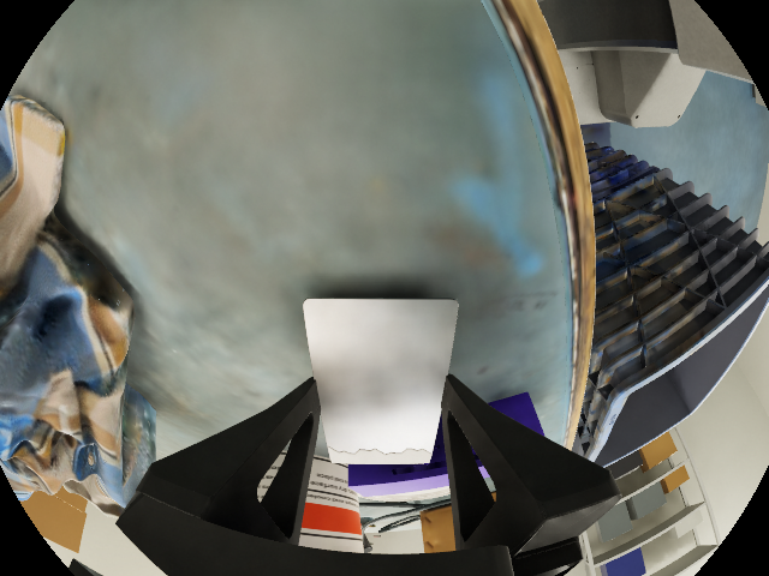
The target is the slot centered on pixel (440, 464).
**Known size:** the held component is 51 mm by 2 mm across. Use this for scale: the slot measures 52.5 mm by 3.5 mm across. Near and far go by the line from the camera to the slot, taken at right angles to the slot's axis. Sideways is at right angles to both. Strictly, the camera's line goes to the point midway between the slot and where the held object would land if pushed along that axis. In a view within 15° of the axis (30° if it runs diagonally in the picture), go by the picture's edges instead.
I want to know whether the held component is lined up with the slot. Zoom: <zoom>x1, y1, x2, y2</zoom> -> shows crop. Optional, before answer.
<zoom>200, 156, 620, 576</zoom>
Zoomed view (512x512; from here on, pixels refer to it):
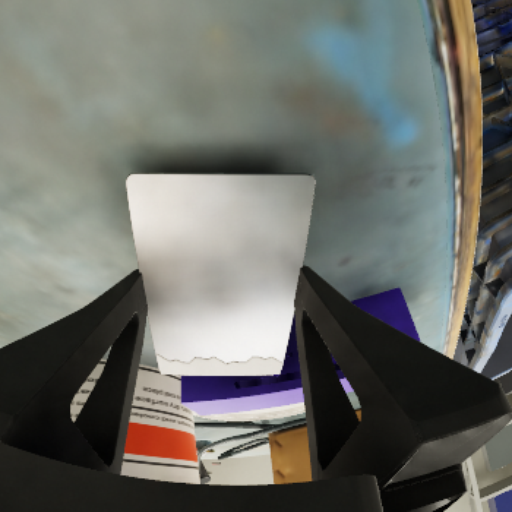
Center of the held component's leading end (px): [220, 374]
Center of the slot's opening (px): [293, 376]
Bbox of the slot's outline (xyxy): [233, 359, 354, 389]
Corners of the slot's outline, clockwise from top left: [233, 381], [352, 359], [354, 366], [234, 389]
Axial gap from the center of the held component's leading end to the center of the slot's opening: 9.8 mm
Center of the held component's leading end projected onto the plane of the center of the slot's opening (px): [225, 380]
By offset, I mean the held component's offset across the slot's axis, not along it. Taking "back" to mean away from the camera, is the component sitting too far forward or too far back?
too far back
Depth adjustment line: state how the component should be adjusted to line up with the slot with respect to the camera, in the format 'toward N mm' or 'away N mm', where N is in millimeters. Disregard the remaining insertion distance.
toward 13.6 mm
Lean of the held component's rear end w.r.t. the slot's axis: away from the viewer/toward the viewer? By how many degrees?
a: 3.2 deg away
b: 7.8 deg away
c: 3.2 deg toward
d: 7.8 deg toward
b
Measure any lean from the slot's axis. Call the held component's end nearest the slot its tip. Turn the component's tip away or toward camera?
away
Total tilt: 20.0 deg
